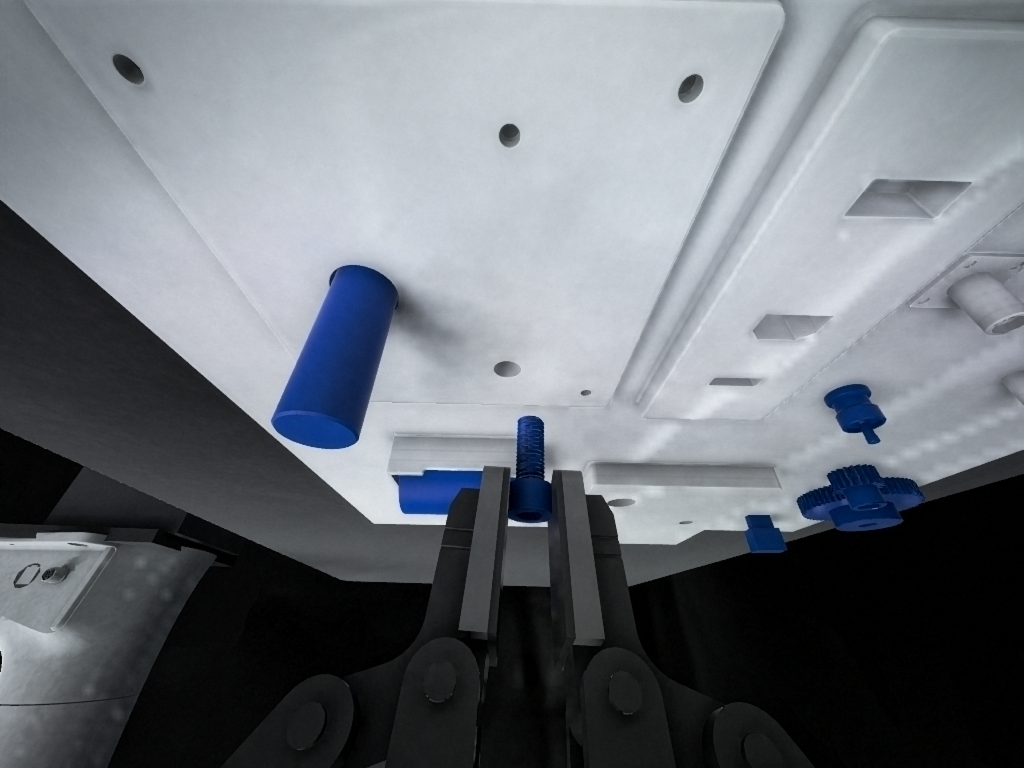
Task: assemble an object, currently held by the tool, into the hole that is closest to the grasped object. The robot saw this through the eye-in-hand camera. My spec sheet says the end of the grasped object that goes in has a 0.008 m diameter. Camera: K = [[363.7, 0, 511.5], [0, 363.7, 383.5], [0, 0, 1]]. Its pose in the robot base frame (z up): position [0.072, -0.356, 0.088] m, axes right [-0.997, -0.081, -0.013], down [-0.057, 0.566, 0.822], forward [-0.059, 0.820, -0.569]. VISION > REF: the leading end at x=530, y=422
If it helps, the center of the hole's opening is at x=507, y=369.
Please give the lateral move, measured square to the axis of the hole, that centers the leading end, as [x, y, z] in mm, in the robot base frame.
[7.5, 0.8, 0.0]
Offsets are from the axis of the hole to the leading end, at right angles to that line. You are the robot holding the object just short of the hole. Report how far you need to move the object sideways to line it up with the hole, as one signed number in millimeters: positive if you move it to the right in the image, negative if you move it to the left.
-8 mm
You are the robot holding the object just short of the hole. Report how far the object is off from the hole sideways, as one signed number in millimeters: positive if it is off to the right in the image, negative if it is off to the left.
+8 mm
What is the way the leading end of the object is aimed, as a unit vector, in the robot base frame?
[-0.03, 0.04, -1.00]
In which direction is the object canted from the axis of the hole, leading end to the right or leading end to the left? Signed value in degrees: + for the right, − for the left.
2
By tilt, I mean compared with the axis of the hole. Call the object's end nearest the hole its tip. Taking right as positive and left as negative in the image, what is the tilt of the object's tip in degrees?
2°
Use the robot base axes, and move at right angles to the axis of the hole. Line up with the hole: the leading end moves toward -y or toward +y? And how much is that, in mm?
1 mm +y
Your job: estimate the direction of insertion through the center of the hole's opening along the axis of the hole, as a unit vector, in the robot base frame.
[0.00, 0.00, -1.00]
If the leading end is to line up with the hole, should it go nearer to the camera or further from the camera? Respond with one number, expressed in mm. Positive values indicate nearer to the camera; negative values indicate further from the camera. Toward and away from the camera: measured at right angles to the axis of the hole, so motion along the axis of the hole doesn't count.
0
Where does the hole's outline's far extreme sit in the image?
x=507, y=377
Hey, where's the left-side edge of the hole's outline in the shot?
x=494, y=369
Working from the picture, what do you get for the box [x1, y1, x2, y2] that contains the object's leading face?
[517, 415, 544, 428]
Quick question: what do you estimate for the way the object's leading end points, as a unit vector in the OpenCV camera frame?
[0.04, -0.80, 0.60]
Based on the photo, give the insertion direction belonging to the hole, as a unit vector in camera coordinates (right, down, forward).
[0.01, -0.82, 0.57]
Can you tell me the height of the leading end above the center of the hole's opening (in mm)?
20
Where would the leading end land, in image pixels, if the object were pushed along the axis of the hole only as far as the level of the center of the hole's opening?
x=529, y=369
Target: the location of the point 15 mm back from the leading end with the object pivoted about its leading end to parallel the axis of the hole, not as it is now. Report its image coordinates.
x=531, y=469
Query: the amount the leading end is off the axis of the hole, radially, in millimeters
8
